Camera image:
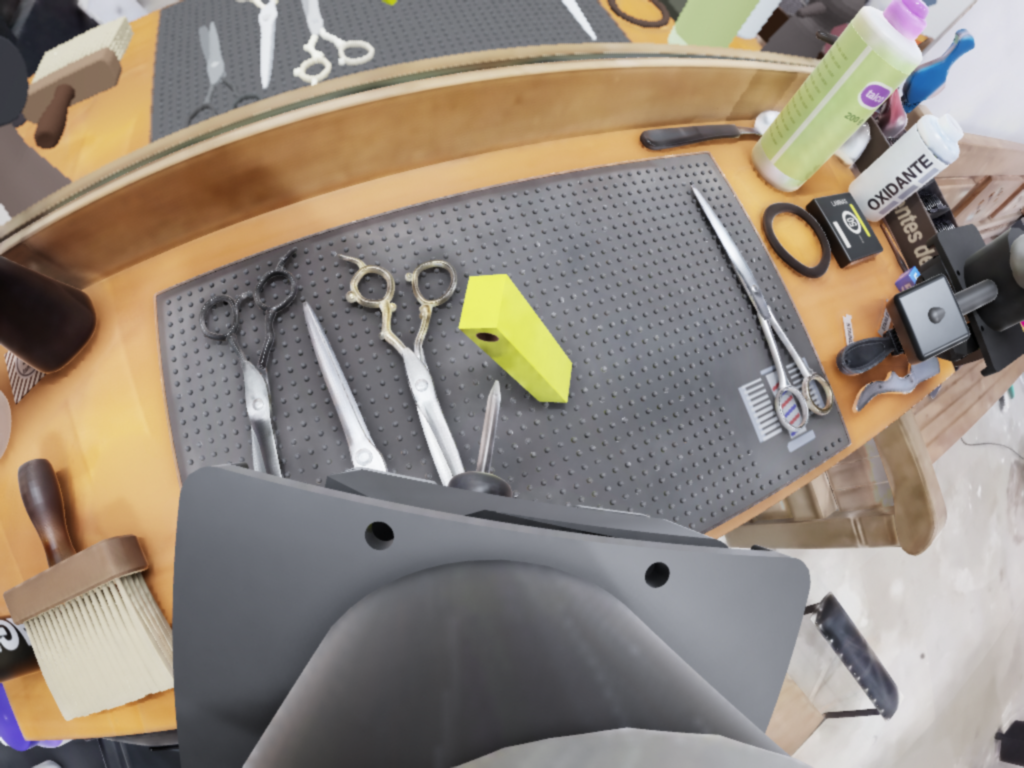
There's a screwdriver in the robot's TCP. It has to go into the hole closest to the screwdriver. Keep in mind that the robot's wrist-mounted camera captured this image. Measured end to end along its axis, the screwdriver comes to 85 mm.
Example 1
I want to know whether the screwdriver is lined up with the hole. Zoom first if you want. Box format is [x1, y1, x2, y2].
[460, 320, 610, 470]
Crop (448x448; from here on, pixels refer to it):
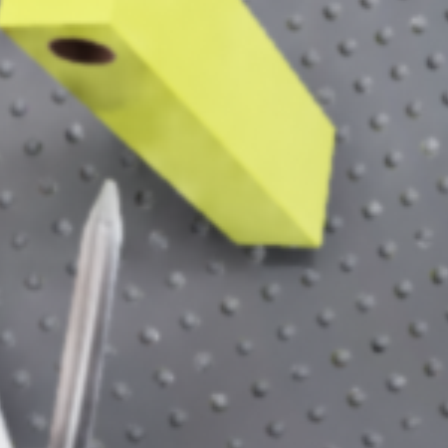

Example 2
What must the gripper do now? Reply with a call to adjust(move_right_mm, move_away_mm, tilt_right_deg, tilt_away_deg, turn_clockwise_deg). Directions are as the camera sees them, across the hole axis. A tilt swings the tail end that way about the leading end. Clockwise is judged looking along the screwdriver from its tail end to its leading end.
adjust(-6.6, -0.2, 0, 8, 0)
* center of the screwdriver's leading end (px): x=110, y=182
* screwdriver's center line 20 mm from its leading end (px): x=87, y=329
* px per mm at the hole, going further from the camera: 2.8
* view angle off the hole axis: 69 degrees
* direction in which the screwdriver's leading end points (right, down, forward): [0.13, -0.90, 0.42]

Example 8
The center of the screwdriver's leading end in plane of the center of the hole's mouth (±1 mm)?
no
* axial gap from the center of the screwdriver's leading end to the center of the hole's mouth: 16.8 mm
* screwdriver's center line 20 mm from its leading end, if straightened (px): x=84, y=334
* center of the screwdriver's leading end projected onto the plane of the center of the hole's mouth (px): x=131, y=61
